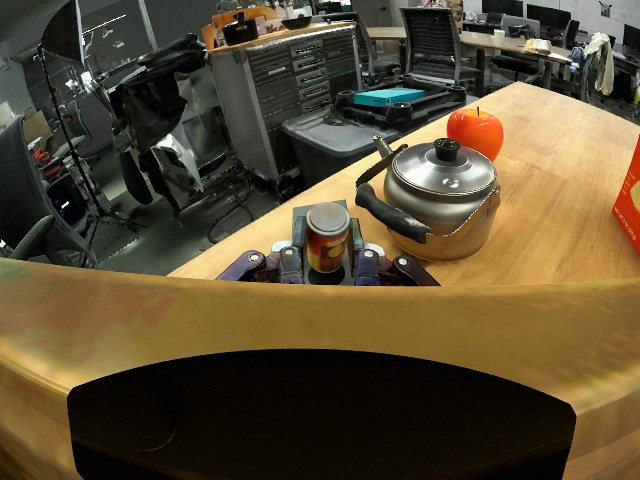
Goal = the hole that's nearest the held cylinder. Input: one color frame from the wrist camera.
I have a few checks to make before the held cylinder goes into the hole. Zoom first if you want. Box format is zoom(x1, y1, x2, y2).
zoom(250, 200, 400, 350)
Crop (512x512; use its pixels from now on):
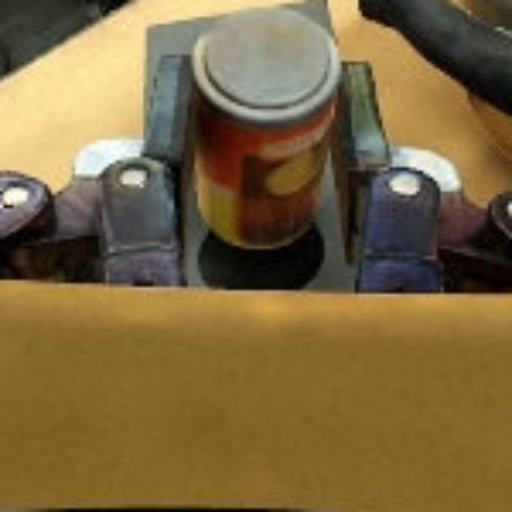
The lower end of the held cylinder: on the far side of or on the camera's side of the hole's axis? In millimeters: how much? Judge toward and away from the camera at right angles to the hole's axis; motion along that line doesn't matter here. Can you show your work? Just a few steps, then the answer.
Bottom at (258, 197), hole at (260, 253)
Gap along the axis ≈ 3.7 mm
Pushed straight in, it lands at (261, 209)
Its miss has a component of 43.2 px away from the camera
Scale that way ≈ 3.34 px/mm
Offset = 43.2 / 3.34 = 12.9 mm
Answer: Far side, 12.9 mm
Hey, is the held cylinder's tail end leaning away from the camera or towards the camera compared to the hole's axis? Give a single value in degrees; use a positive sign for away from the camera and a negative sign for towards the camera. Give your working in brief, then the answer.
Bottom at (258, 197)
50 mm back along its center line: (267, 56)
If it were straight, that would be at (222, 14)
The difference has a component of 41.2 px towards the camera
At about 3.19 px/mm, that's 41.2 / 3.19 = 12.9 mm
Its tail end leans asin(12.9 / 50) = 15° that way, so its bottom points away from the camera
Answer: -15
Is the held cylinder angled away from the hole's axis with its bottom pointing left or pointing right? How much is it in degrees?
Left, 7°
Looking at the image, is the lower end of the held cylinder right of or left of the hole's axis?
Right
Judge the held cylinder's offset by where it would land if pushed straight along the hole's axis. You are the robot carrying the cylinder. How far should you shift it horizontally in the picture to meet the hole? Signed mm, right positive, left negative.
-2.0 mm
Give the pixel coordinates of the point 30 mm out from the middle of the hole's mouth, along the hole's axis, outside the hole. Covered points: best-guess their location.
(239, 152)
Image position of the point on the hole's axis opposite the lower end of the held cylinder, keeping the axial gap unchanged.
(258, 242)
